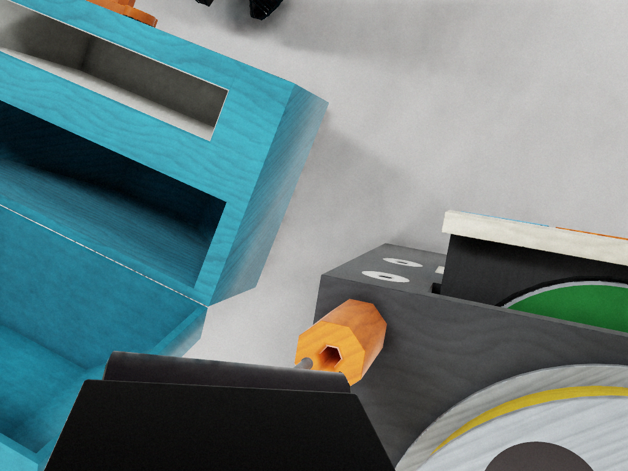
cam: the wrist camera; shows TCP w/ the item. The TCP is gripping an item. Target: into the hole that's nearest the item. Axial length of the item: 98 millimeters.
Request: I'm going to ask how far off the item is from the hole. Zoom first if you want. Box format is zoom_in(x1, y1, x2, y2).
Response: zoom_in(260, 300, 360, 400)
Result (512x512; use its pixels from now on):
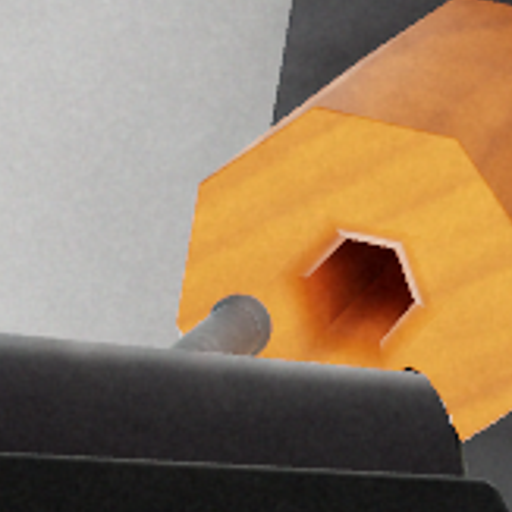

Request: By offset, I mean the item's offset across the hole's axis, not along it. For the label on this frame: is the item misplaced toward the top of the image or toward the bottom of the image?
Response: Top

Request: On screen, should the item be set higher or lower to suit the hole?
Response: lower

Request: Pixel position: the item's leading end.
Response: (249,318)

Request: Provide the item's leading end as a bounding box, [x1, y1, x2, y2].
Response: [219, 287, 280, 350]

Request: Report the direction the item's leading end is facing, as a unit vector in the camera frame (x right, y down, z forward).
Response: [0.31, -0.08, 0.95]

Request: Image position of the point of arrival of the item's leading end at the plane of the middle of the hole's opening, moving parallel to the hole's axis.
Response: (350,223)

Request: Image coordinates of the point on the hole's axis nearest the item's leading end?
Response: (255,398)
